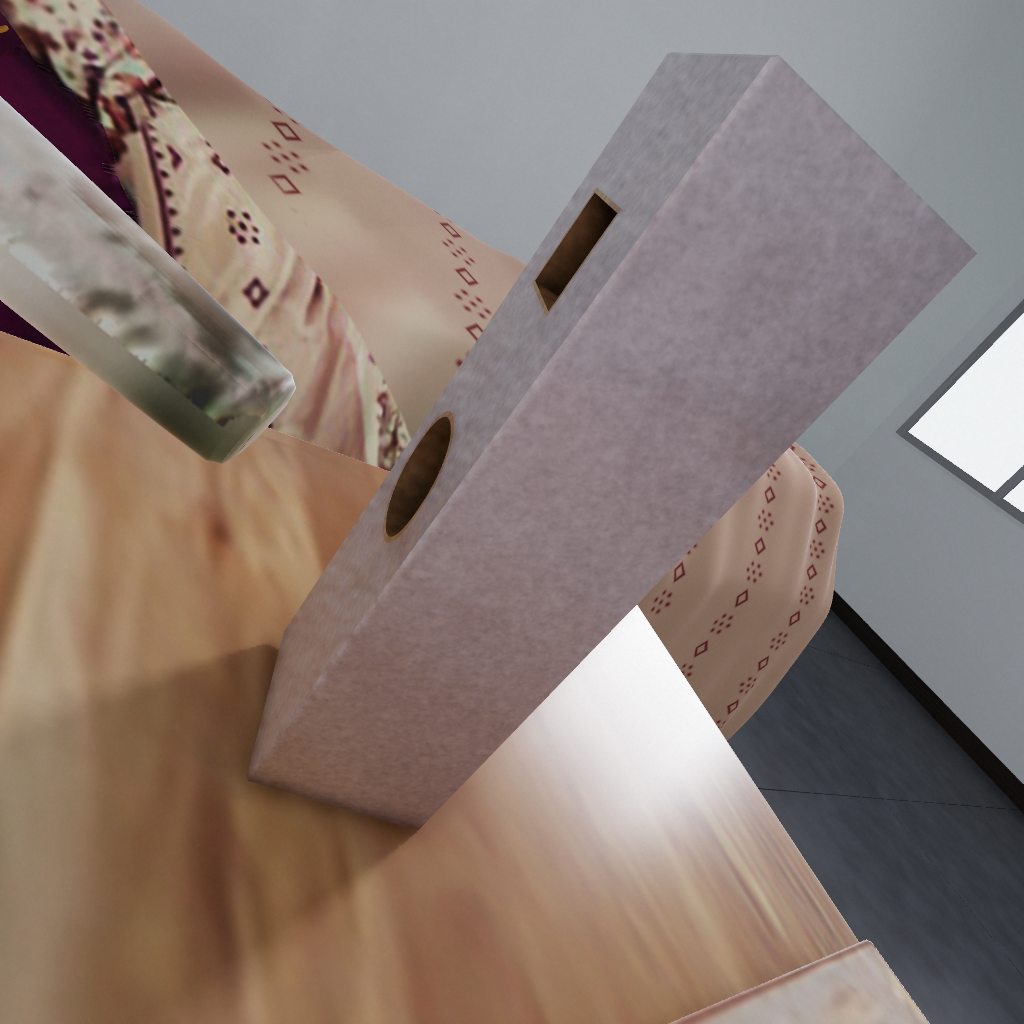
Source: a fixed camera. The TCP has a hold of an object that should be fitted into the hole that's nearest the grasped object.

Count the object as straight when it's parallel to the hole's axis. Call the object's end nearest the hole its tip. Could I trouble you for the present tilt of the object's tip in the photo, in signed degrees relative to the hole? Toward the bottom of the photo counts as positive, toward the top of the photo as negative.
+15°

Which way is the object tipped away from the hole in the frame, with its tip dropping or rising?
dropping

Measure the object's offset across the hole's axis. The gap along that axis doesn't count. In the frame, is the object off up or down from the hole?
down

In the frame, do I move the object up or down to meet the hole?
up

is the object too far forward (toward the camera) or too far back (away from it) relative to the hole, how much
too far back, 8.5 mm

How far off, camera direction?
8.5 mm too far from the camera.

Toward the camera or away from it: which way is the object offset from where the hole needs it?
Away

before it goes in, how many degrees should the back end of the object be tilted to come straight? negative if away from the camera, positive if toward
+7°

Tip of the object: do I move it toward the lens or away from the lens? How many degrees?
Away from the lens, 7°
